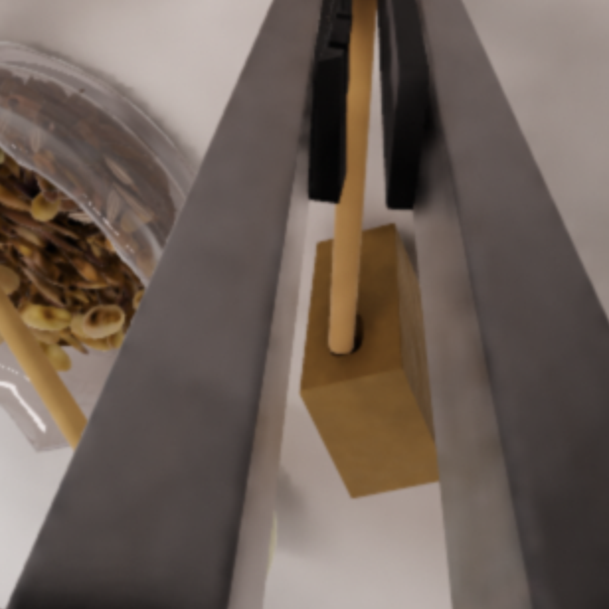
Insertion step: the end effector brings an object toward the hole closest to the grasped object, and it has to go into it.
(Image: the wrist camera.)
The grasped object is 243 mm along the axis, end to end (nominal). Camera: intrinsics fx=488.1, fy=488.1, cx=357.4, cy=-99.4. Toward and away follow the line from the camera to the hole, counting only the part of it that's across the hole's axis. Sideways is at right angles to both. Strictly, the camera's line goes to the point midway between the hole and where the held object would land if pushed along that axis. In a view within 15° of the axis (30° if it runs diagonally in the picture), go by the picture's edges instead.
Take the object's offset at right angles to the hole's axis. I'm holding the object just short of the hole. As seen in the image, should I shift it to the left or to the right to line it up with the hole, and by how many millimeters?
To the right, 2 mm

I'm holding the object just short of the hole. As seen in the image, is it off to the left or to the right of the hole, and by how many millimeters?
To the left, 2 mm

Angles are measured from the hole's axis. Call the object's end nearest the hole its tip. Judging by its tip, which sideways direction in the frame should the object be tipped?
Right

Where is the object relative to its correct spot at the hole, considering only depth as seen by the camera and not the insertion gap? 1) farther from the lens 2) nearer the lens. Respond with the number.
2

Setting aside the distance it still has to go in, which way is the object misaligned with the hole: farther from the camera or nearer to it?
Nearer

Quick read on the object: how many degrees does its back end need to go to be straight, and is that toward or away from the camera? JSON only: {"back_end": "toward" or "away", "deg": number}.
{"back_end": "away", "deg": 16}

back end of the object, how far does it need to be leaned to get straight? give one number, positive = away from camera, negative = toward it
+16°

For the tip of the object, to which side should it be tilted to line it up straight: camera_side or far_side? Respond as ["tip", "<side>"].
["tip", "camera_side"]
